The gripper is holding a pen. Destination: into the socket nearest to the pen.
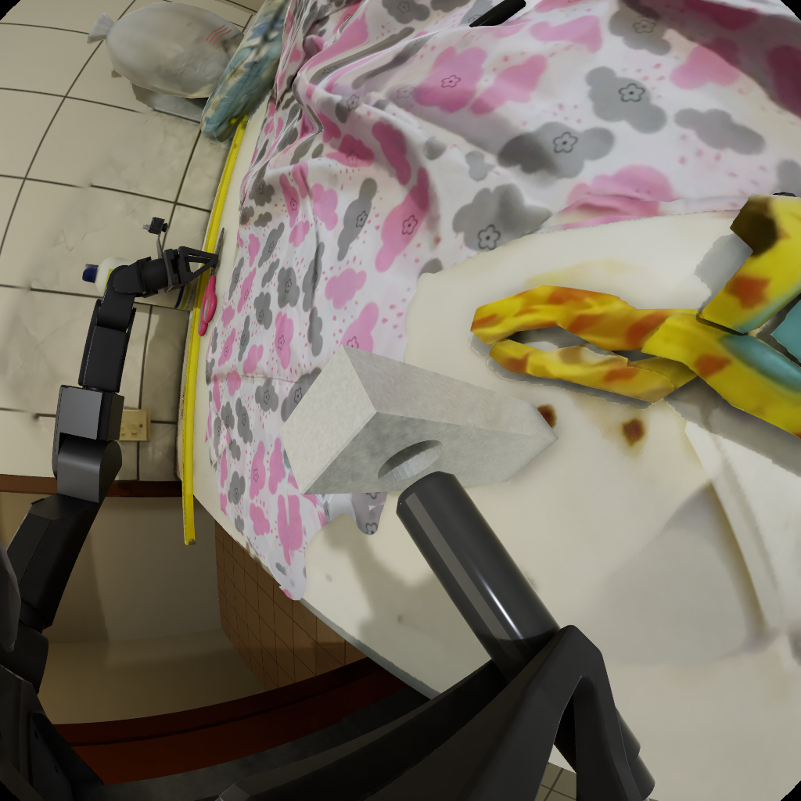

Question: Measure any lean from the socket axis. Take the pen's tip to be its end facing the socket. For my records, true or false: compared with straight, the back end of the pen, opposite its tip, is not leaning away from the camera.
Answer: False
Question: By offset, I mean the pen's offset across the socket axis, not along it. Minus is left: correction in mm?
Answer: 0.9 mm
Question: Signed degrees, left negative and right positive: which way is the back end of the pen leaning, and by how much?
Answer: +5°
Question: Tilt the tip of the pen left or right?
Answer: Right
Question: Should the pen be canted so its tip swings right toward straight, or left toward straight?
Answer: Right
